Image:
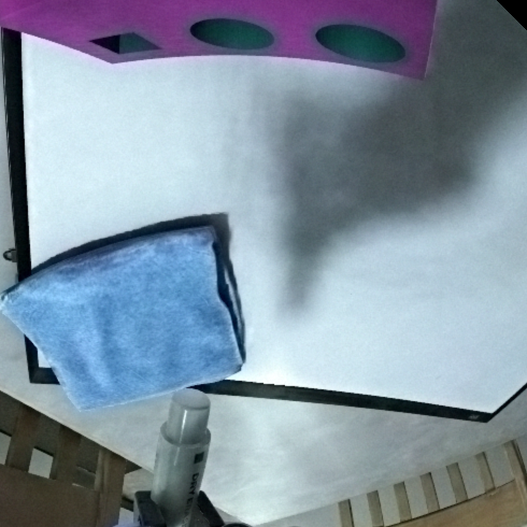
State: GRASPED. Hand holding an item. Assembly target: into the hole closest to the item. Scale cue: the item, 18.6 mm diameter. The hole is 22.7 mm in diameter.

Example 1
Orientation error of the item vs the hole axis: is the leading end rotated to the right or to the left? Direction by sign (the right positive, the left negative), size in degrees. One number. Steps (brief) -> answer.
Leading end at x=191, y=397
50 mm back along its center line: x=172, y=504
If it were straight, that would be at x=169, y=508
The difference has a component of 2.0 px to the right
At about 2.5 px/mm, that's 2.0 / 2.5 = 0.8 mm
Its rear end leans asin(0.8 / 50) = 1° that way, so its leading end points to the left
=> -1

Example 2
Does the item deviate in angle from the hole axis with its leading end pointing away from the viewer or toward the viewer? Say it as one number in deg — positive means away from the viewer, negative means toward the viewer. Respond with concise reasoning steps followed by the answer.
Leading end at x=191, y=397
50 mm back along its center line: x=172, y=504
If it were straight, that would be at x=169, y=508
The difference has a component of 4.7 px away from the viewer
At about 1.71 px/mm, that's 4.7 / 1.71 = 2.7 mm
Its rear end leans asin(2.7 / 50) = 3° that way, so its leading end points toward the viewer
=> -3

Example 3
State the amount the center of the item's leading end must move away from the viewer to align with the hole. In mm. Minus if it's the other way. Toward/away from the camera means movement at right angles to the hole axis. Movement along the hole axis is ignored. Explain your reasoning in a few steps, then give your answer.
Leading end at x=191, y=397, hole at x=232, y=35
Gap along the axis ≈ 113.0 mm
Pushed straight in, it lands at x=231, y=34
Its miss has a component of 0.3 px toward the viewer
Scale that way ≈ 1.28 px/mm
Offset = 0.3 / 1.28 = 0.2 mm
=> +0.2
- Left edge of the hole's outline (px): x=189, y=31
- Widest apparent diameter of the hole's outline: 85 px
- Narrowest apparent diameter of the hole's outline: 29 px
